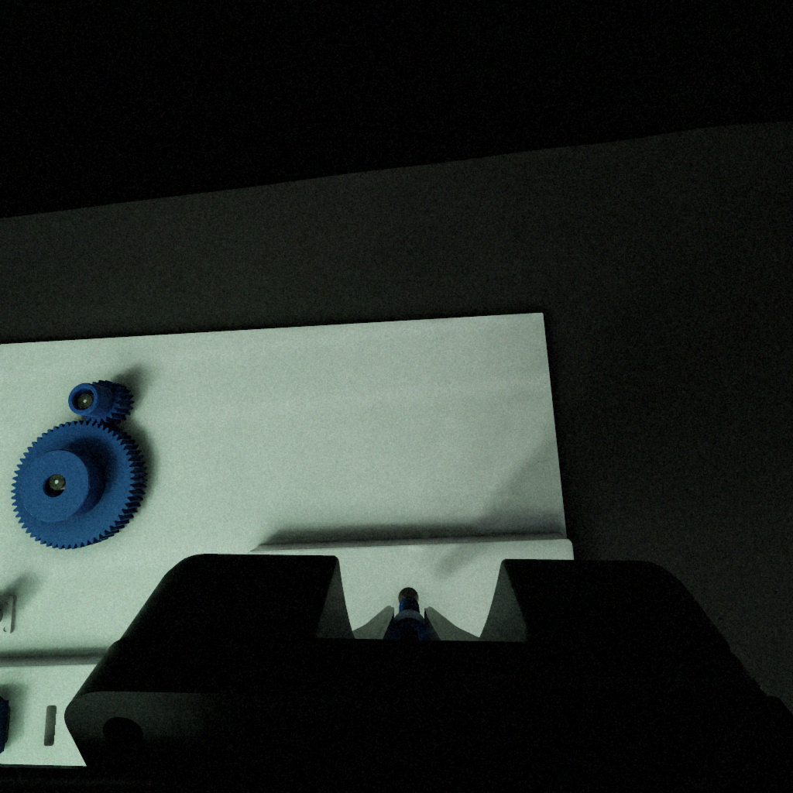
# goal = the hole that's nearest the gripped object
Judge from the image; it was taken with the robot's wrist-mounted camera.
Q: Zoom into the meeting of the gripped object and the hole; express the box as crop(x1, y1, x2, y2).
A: crop(360, 550, 460, 650)
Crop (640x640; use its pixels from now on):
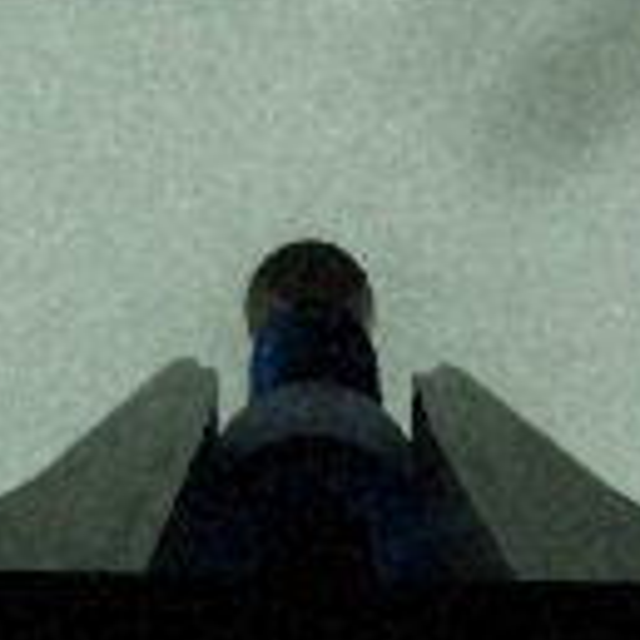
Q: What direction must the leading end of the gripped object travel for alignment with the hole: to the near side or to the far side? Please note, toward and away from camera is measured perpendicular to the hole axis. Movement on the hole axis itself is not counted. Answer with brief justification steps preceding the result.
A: Leading end at x=313, y=366, hole at x=310, y=308
Gap along the axis ≈ 17.6 mm
Pushed straight in, it lands at x=316, y=277
Its miss has a component of 32.0 px to the near side
Scale that way ≈ 15.14 px/mm
Offset = 32.0 / 15.14 = 2.1 mm
So: far side
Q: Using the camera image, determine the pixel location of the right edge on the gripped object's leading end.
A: x=379, y=370
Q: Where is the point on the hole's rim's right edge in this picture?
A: x=375, y=312
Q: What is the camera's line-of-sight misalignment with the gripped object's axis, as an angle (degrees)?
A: 19
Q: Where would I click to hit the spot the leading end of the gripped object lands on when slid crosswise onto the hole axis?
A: x=307, y=401
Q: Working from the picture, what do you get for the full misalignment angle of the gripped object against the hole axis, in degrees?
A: 0
